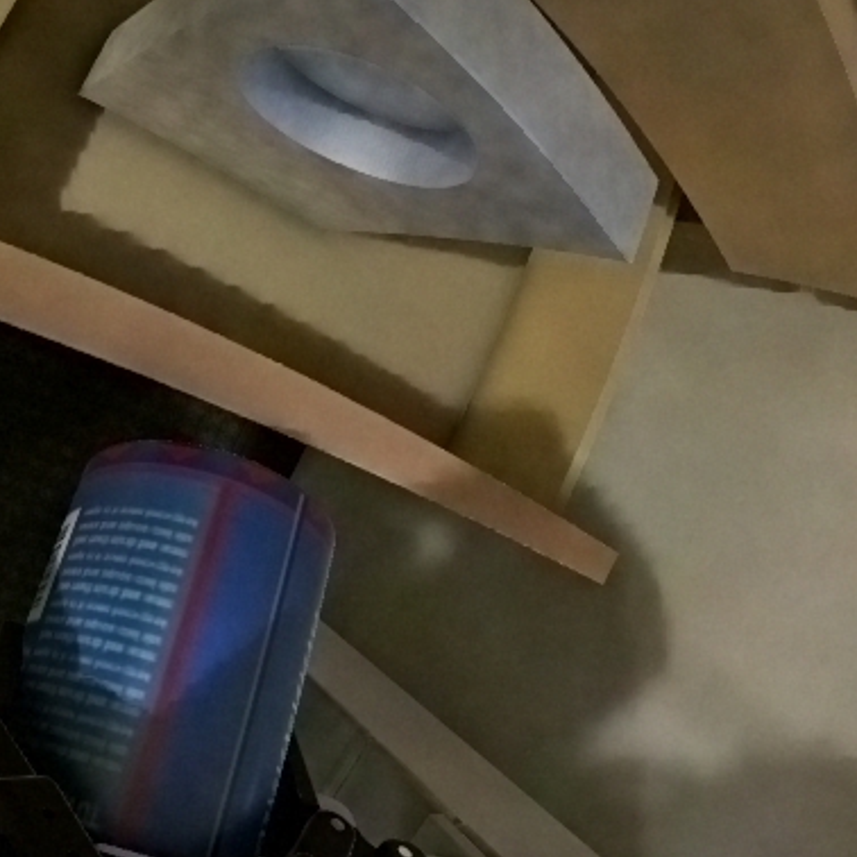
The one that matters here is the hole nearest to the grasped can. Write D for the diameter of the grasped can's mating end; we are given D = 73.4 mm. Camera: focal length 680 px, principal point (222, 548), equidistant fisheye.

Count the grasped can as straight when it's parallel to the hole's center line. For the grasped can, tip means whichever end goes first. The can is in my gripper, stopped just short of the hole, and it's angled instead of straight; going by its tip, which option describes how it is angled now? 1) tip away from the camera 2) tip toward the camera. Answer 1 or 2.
1
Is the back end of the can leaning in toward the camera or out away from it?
toward
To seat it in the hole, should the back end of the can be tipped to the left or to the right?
left
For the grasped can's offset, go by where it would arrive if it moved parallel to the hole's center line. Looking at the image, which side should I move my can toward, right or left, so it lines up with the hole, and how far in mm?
Left, 7 mm
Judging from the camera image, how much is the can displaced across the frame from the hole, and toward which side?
7 mm toward the right
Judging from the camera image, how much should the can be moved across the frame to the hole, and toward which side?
7 mm toward the left
